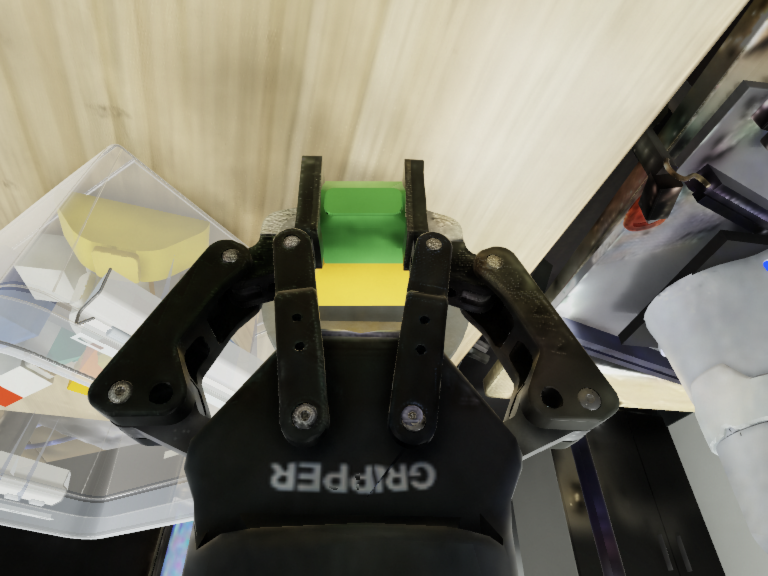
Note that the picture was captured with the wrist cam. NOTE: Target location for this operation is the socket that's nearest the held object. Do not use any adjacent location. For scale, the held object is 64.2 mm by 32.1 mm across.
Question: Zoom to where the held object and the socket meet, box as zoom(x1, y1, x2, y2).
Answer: zoom(270, 160, 490, 380)
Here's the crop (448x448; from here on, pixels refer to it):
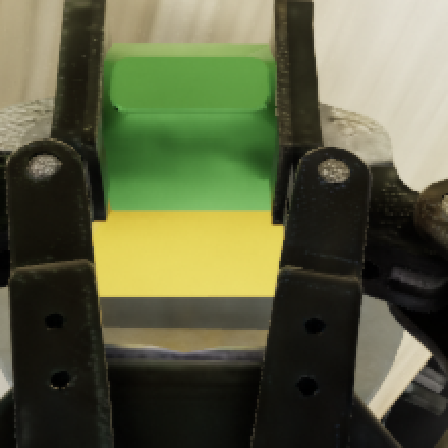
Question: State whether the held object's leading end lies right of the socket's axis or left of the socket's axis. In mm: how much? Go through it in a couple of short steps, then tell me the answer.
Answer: Leading end at [195, 236], socket at [197, 268]
Gap along the axis ≈ 14.8 mm
Pushed straight in, it lands at [196, 258]
Its miss has a component of 1.2 px left
Scale that way ≈ 3.82 px/mm
Offset = 1.2 / 3.82 = 0.3 mm
=> left, 0.3 mm
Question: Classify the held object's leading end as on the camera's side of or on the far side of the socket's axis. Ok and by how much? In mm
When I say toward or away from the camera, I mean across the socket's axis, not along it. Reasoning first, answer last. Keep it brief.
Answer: Leading end at [195, 236], socket at [197, 268]
Gap along the axis ≈ 14.8 mm
Pushed straight in, it lands at [196, 258]
Its miss has a component of 10.3 px away from the camera
Scale that way ≈ 3.55 px/mm
Offset = 10.3 / 3.55 = 2.9 mm
=> far side, 2.9 mm
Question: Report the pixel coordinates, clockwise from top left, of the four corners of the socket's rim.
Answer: [76, 209], [319, 213], [322, 330], [68, 326]
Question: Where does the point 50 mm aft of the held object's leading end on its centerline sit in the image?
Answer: [191, 137]
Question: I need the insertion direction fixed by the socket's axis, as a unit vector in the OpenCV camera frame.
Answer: [-0.03, 0.37, 0.93]
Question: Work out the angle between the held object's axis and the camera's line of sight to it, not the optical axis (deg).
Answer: 23°
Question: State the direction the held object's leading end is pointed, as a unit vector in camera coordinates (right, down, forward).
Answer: [-0.02, 0.37, 0.93]
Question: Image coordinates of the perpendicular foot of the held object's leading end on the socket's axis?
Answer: [197, 247]
